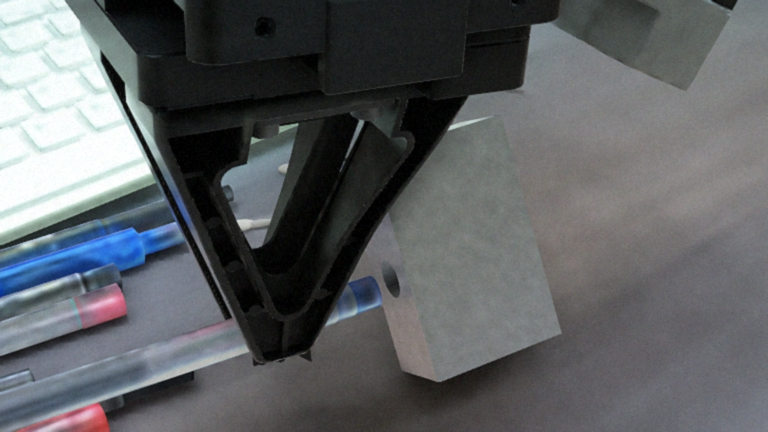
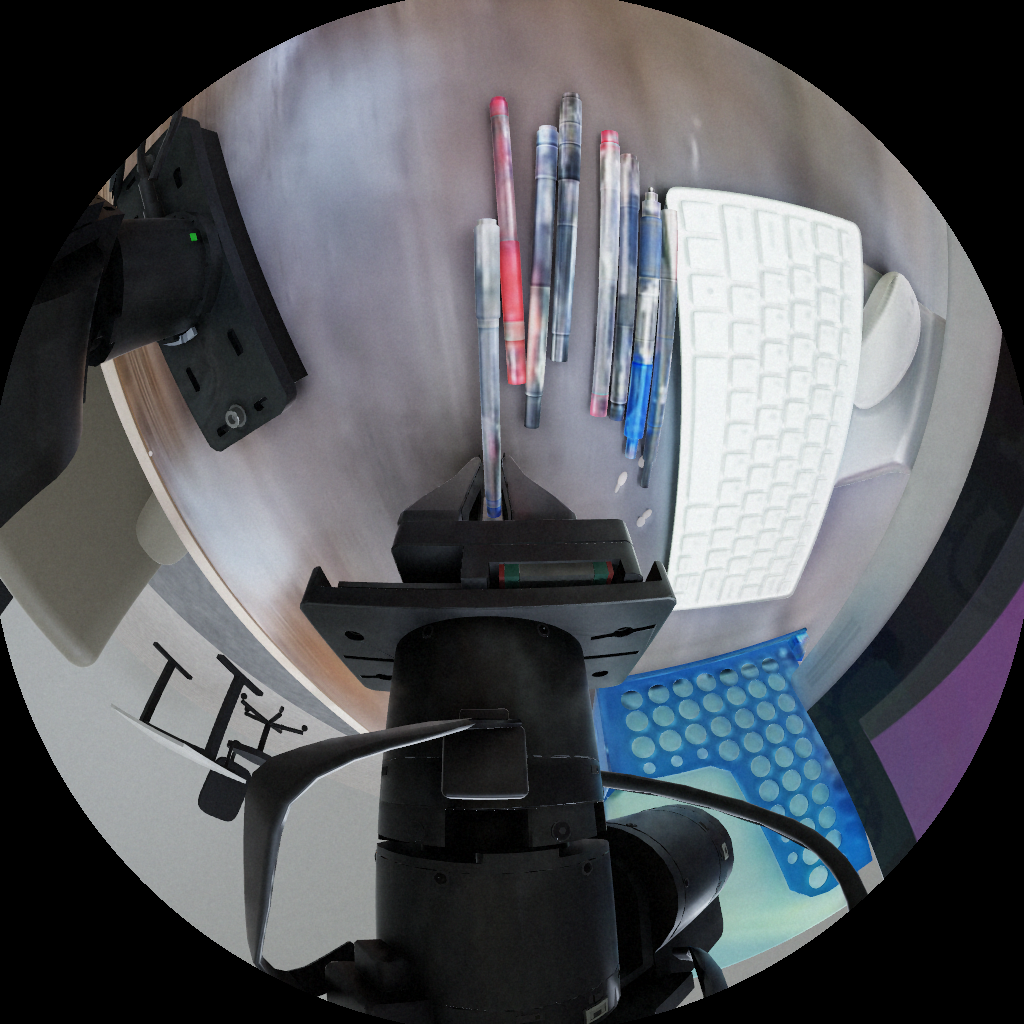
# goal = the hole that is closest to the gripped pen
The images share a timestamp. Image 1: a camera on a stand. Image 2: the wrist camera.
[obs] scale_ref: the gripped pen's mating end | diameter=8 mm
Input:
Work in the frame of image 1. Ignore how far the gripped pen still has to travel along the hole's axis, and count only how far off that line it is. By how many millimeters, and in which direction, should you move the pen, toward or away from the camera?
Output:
3.3 mm toward the camera
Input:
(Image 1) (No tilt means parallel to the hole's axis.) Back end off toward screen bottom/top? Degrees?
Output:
Toward screen top, 2°
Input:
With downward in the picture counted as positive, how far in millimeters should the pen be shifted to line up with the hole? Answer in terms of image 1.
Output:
-1.5 mm
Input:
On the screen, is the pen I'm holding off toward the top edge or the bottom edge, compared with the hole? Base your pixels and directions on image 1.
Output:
bottom
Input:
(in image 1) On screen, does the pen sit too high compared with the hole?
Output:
No
